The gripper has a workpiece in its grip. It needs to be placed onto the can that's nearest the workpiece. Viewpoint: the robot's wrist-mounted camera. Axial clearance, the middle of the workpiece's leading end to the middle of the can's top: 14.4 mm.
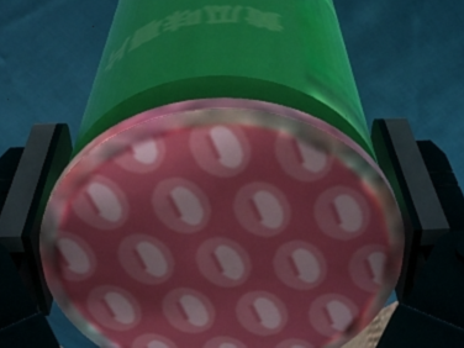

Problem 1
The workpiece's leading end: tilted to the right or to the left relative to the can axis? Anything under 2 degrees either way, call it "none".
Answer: none
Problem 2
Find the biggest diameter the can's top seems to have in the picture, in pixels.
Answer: 319 px
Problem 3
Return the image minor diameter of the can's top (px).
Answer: 238 px
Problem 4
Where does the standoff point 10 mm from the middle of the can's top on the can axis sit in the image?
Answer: (223, 243)
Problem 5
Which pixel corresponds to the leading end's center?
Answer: (223, 249)
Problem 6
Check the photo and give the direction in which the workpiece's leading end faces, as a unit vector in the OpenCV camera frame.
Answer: [-0.03, -0.53, 0.85]
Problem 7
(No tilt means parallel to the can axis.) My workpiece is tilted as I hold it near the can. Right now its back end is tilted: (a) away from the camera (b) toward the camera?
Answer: b
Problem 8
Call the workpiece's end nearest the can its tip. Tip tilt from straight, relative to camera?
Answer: 2.8° away from the camera.
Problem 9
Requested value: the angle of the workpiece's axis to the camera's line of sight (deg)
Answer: 42.5 degrees
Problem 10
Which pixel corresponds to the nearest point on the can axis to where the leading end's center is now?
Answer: (222, 259)
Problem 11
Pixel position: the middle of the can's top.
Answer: (224, 210)
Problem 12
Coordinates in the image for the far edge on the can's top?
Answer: (220, 316)
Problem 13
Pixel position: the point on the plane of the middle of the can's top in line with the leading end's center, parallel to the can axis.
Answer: (225, 200)
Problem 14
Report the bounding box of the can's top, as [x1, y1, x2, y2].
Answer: [65, 75, 382, 315]
